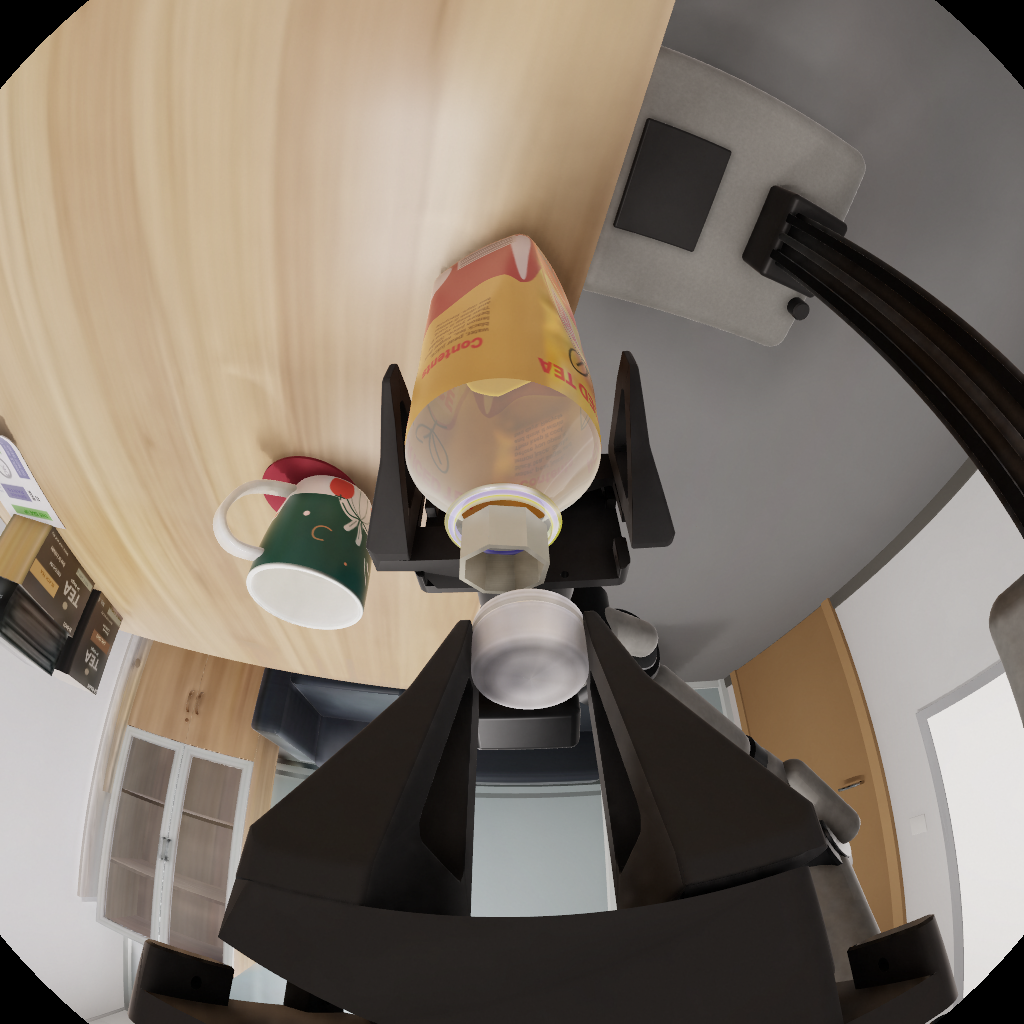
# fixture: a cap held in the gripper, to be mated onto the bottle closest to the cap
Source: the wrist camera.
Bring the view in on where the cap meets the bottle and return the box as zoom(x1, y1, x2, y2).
zoom(420, 510, 670, 760)
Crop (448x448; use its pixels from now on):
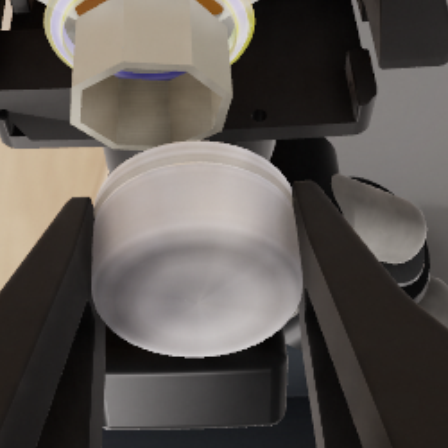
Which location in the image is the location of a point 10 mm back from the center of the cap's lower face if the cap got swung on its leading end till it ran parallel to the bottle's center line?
(197, 280)
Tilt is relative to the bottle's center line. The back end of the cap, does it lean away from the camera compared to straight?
No
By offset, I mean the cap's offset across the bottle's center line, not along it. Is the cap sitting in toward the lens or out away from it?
out
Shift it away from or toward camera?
Toward
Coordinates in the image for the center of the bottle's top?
(149, 110)
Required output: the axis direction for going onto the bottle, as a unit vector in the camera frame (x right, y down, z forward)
[-0.01, -0.75, 0.66]
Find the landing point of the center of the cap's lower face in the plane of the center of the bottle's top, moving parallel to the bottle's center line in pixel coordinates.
(192, 154)
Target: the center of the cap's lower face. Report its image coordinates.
(194, 217)
